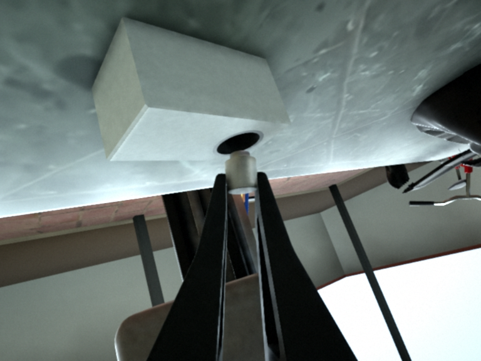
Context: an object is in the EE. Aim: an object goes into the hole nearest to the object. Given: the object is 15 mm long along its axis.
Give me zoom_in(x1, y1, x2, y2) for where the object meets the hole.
zoom_in(190, 110, 290, 210)
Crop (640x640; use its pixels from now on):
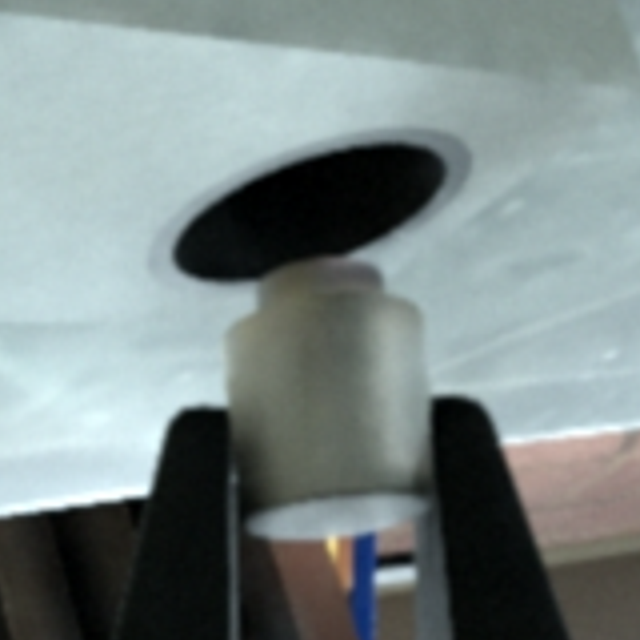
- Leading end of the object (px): [317, 278]
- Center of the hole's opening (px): [310, 216]
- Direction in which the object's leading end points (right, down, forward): [-0.11, -0.96, 0.26]
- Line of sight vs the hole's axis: 68°
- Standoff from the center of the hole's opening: 1.3 mm
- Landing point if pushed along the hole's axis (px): [311, 258]
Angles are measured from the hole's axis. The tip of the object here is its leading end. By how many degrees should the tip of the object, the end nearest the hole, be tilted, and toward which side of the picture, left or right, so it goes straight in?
11° to the left
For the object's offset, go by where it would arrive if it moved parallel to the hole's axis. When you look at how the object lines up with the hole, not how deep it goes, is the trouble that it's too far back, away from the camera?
Yes
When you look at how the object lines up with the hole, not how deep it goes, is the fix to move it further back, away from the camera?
No
